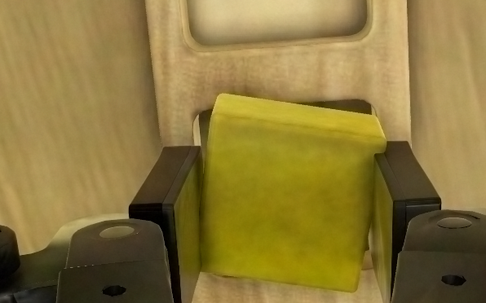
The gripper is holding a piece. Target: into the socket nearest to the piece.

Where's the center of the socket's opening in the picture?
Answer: [289, 191]
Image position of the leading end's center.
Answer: [286, 177]
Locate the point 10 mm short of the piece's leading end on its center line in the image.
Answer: [286, 194]
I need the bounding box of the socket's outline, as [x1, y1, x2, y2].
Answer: [190, 97, 384, 278]
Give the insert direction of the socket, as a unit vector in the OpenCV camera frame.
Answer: [0.04, -0.29, 0.96]
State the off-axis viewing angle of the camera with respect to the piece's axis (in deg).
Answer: 18 degrees
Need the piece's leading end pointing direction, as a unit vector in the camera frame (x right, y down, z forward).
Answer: [0.03, -0.35, 0.94]
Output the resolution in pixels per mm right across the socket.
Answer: 4.6
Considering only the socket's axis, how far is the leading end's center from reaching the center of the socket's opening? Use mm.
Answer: 15.6 mm
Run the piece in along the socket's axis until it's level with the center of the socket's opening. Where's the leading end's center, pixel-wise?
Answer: [287, 159]
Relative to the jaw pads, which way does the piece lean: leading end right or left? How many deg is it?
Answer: 0 degrees
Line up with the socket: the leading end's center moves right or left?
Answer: Right
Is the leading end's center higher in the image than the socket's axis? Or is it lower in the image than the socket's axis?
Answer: Higher
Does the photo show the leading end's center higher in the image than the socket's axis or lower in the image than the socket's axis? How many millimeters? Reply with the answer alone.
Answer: Higher, 7.2 mm
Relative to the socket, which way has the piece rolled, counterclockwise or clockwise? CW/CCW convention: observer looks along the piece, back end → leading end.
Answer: Clockwise
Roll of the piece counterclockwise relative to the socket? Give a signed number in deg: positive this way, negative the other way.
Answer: -12
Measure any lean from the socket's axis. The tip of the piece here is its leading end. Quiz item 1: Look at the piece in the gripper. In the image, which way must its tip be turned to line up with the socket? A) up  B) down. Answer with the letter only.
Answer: B
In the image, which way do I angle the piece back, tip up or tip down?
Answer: Tip down
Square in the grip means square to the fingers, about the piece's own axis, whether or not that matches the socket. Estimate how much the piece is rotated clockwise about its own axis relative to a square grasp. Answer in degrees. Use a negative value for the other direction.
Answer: 10
